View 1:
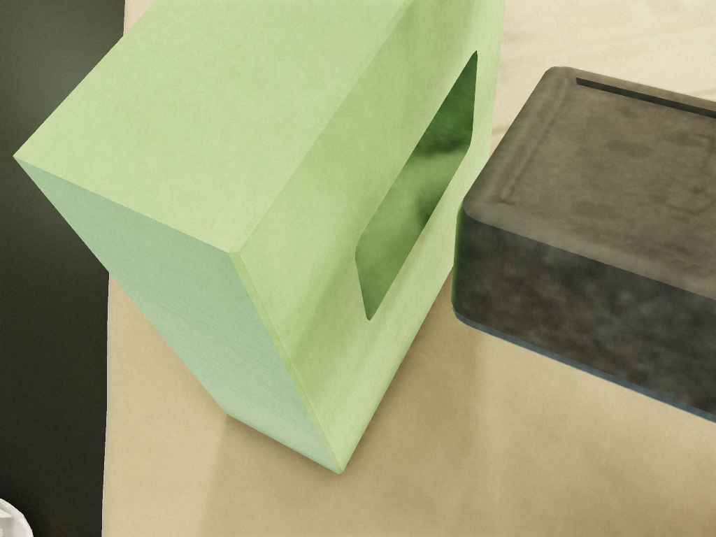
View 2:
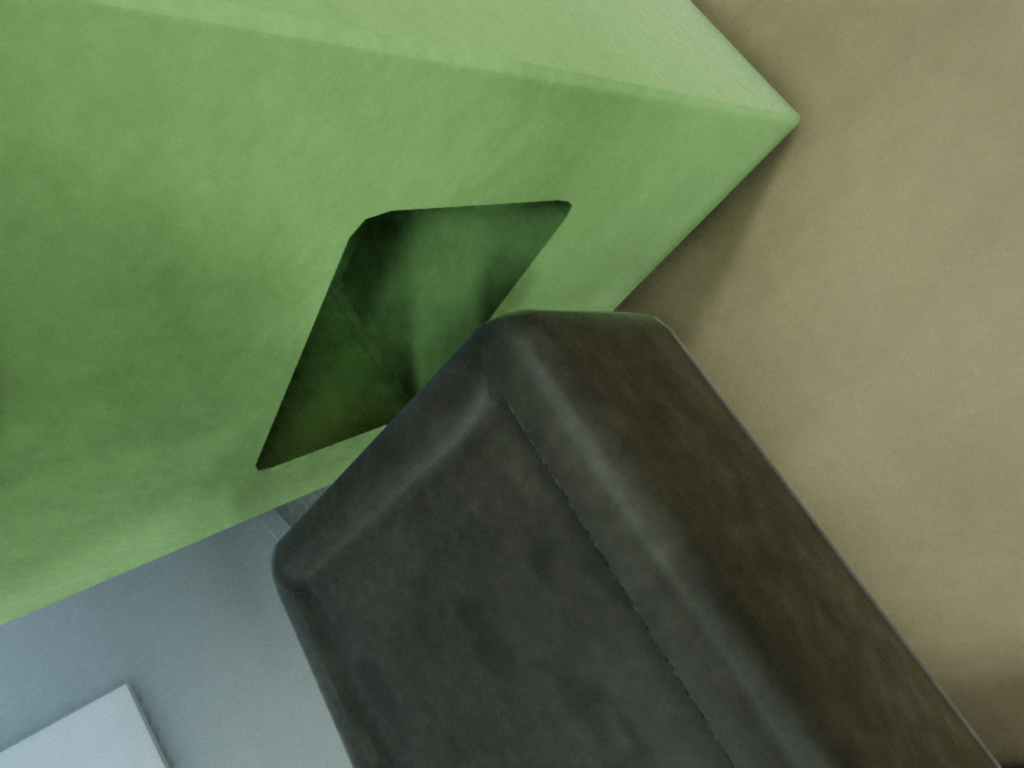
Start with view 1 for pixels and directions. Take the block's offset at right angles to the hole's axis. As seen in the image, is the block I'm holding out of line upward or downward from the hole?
upward
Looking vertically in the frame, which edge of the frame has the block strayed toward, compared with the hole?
The top edge
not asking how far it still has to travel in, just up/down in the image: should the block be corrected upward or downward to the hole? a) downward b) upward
a
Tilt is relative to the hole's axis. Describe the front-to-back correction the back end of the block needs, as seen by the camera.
Leaning away from the camera
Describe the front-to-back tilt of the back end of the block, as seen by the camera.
Leaning toward the camera
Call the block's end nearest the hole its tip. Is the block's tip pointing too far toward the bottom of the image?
Yes
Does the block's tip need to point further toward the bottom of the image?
No
